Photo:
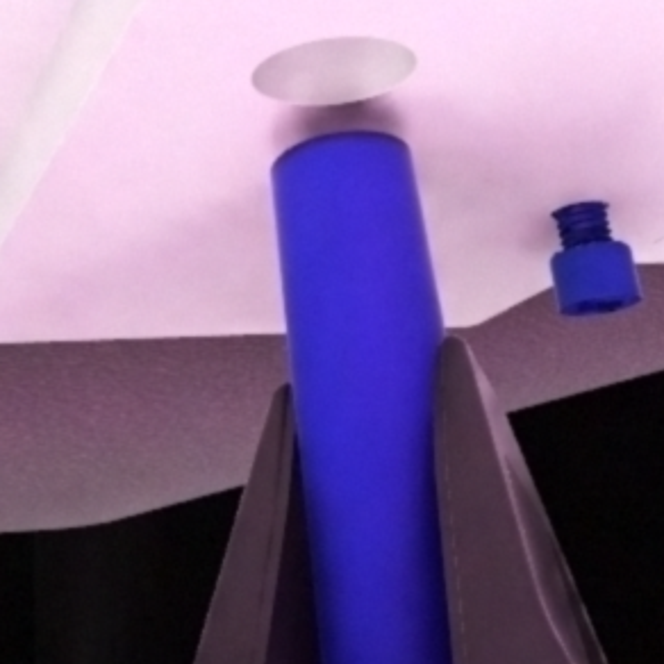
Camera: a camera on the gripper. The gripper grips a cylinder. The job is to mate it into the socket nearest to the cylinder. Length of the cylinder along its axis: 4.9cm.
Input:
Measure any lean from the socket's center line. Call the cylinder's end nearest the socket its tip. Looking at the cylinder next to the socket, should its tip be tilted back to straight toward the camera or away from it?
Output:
Its tip should be tilted back toward the camera.

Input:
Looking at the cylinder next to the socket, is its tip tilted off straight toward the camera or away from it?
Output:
Its tip is tilted off away from the camera.

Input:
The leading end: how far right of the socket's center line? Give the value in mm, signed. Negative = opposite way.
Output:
-0.5

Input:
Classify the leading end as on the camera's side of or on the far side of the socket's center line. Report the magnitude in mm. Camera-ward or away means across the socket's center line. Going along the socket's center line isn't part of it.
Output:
far side, 9.4 mm

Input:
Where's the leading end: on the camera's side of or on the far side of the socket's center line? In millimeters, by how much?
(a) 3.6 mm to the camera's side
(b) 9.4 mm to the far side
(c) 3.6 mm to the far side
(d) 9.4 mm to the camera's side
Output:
b

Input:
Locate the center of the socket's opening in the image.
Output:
(334, 73)

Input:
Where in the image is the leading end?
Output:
(340, 161)

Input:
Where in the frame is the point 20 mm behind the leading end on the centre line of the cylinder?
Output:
(367, 345)

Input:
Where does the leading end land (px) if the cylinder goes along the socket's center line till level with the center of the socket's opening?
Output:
(334, 107)

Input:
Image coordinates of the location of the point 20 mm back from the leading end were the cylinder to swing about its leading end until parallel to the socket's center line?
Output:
(362, 352)
